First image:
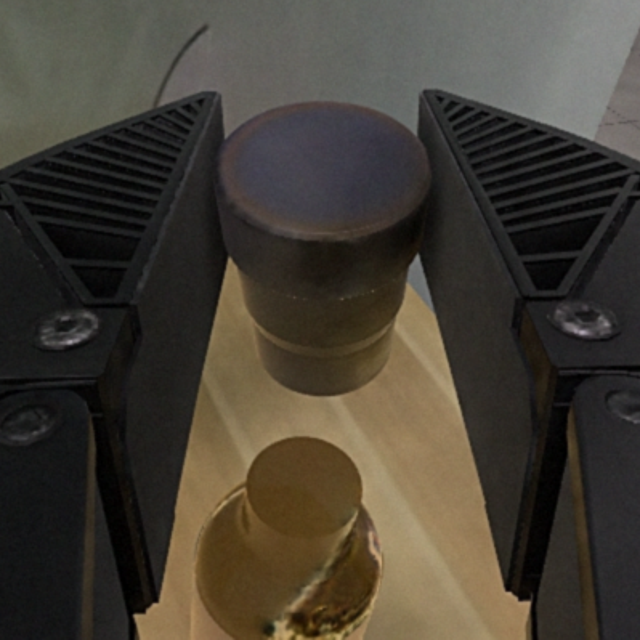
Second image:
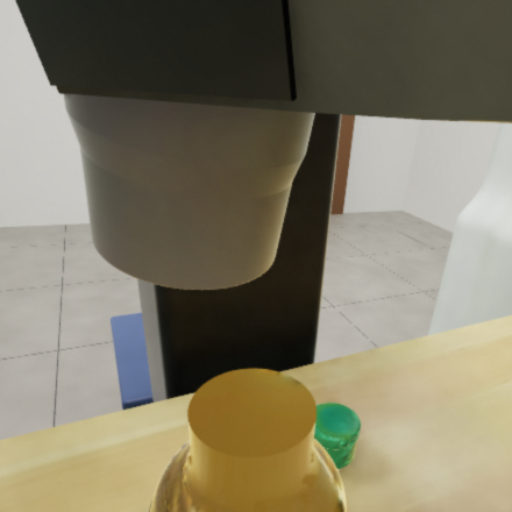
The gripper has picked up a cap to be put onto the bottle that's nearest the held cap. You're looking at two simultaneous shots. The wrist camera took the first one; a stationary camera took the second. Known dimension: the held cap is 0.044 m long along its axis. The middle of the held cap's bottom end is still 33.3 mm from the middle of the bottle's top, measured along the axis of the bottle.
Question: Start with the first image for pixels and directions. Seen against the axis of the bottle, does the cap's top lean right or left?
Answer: left

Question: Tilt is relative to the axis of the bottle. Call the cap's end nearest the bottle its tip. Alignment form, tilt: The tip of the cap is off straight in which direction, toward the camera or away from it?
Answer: The tip is off straight by 10° away from the camera.

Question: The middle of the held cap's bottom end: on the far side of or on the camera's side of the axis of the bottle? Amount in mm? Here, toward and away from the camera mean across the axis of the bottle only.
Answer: far side, 10.1 mm
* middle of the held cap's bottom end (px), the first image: [323, 339]
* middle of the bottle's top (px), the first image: [304, 484]
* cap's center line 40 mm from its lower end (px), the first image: [320, 184]
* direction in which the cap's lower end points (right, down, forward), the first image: [-0.01, 0.68, 0.73]
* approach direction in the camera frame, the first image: [-0.15, 0.78, 0.61]
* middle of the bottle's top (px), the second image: [253, 406]
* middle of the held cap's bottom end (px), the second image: [190, 239]
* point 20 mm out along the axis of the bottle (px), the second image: [255, 318]
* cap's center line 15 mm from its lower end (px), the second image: [197, 140]
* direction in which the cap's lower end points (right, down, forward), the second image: [-0.25, 0.78, 0.58]
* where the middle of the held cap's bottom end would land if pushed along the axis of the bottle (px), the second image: [200, 405]
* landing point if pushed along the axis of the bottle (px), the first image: [303, 444]

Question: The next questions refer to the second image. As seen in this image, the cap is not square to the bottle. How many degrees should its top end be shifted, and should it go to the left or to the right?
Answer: 7 degrees, to the left

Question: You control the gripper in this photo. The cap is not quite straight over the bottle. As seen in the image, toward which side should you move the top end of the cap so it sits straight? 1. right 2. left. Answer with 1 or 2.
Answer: 2
